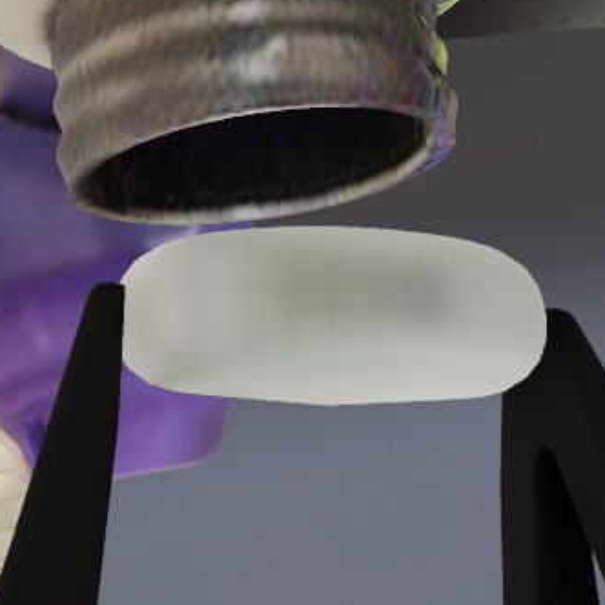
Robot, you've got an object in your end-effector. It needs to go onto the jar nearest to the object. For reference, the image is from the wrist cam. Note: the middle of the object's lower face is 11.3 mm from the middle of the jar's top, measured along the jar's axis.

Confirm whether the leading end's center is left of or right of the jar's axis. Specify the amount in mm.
right, 6.1 mm
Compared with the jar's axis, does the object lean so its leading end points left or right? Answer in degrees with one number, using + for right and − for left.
10.2
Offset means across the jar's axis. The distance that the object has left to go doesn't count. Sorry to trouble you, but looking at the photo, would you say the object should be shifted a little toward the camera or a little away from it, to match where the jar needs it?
toward
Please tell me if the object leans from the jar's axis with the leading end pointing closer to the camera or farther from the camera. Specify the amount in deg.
closer, 1.1 degrees
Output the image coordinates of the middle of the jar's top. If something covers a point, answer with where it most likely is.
[266, 171]
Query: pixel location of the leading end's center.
[330, 259]
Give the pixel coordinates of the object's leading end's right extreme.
[518, 262]
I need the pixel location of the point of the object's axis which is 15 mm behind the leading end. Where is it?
[327, 388]
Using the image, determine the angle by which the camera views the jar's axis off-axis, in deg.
73.7 degrees
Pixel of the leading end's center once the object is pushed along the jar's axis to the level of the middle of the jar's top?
[316, 170]
